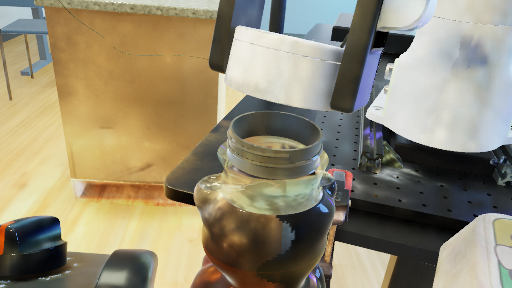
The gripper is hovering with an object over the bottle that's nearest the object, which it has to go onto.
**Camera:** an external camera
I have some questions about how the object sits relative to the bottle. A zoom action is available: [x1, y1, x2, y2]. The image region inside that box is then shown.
[180, 20, 380, 220]
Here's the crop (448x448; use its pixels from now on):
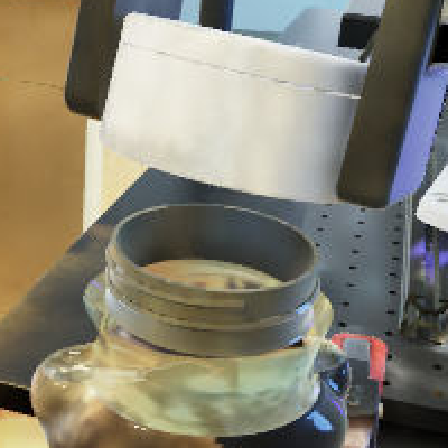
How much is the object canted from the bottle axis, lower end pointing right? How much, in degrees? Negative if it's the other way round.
-6.7
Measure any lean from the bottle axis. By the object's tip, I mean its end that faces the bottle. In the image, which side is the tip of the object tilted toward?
Left
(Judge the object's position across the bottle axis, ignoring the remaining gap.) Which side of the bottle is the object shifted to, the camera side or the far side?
The far side, 1.4 mm.
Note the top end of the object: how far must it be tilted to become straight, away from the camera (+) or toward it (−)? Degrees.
-10.7°
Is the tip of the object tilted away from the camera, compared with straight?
No
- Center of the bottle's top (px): [215, 243]
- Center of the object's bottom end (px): [229, 165]
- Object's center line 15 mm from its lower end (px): [251, 67]
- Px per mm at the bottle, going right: 6.3
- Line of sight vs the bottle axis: 65.6°
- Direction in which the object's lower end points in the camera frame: [-0.21, 0.94, 0.28]
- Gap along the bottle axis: 12.7 mm
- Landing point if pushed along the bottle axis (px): [220, 240]
